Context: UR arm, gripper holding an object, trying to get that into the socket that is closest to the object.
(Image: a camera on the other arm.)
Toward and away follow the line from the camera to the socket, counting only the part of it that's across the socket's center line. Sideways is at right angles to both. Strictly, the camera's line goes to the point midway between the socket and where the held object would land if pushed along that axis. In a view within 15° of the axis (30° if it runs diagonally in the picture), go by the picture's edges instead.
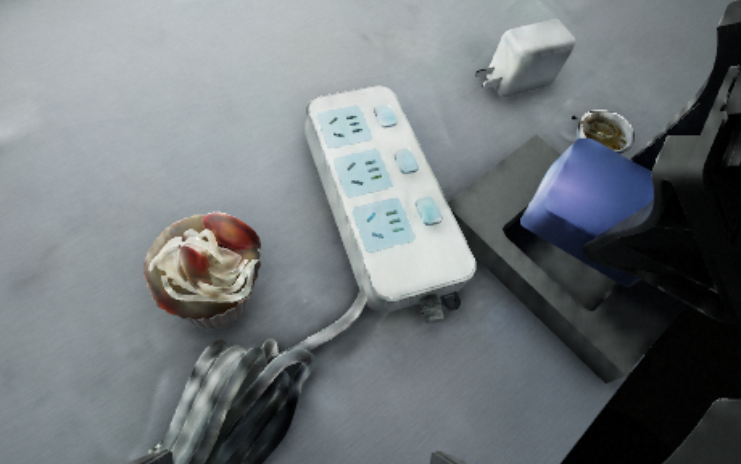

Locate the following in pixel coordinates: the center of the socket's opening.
(570, 244)

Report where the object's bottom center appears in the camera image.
(588, 221)

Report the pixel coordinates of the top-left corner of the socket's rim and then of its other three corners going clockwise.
(498, 229), (552, 183), (643, 259), (590, 314)

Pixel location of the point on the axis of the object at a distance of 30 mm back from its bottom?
(613, 202)

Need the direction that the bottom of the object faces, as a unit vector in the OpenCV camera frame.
[-0.03, 0.43, 0.90]

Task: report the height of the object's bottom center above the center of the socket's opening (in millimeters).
23 mm

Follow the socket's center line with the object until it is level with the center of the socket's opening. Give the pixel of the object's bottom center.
(572, 238)

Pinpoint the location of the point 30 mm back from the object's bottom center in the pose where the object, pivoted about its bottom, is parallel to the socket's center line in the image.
(612, 197)

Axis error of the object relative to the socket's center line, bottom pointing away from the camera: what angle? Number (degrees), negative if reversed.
5

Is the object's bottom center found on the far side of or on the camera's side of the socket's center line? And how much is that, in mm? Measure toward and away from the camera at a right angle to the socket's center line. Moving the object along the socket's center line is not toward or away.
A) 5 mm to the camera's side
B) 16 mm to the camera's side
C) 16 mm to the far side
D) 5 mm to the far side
D

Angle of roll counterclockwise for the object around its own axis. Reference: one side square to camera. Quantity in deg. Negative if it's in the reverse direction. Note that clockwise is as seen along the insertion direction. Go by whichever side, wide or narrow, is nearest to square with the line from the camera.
19

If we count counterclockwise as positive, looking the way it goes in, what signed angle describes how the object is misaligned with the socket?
16°

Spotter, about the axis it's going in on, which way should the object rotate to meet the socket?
Clockwise
